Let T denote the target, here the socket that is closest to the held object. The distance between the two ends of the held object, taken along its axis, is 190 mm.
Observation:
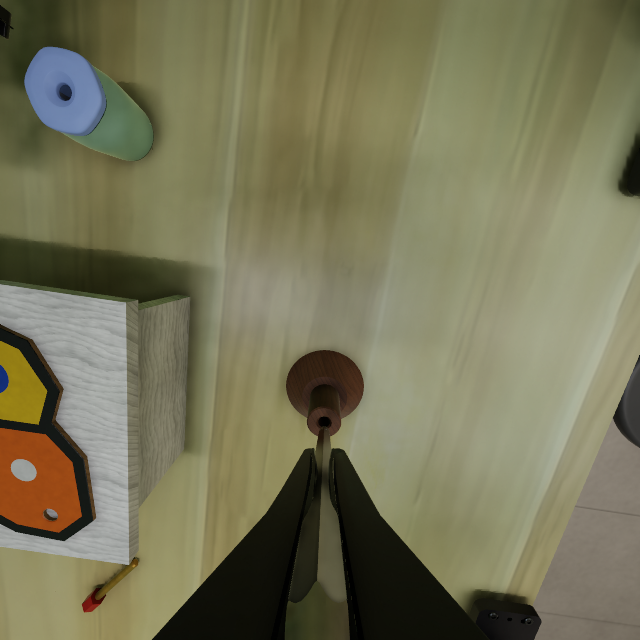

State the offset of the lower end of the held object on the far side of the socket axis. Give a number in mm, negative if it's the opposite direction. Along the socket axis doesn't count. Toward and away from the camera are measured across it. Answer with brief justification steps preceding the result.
Leading end at x=324, y=430, socket at x=324, y=422
Gap along the axis ≈ 5.6 mm
Pushed straight in, it lands at x=324, y=426
Its miss has a component of 3.4 px away from the camera
Scale that way ≈ 1.19 px/mm
Offset = 3.4 / 1.19 = 2.9 mm
So: 2.9
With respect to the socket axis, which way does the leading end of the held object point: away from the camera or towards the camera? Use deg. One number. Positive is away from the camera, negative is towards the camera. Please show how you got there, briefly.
If it were straight, the held object would be seen about 34° from end-on
It's seen about 7° from end-on
Its tail end leans 34 - 7 = 27° towards the camera, so its leading end points away from the camera
So: 27
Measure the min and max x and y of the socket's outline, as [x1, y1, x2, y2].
[317, 416, 330, 428]
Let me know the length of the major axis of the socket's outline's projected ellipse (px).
14 px
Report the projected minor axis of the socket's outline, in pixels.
12 px
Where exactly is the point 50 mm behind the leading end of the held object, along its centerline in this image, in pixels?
x=323, y=442
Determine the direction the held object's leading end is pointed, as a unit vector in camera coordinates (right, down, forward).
[0.02, 0.27, 0.96]
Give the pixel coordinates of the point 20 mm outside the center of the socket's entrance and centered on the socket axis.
x=323, y=440
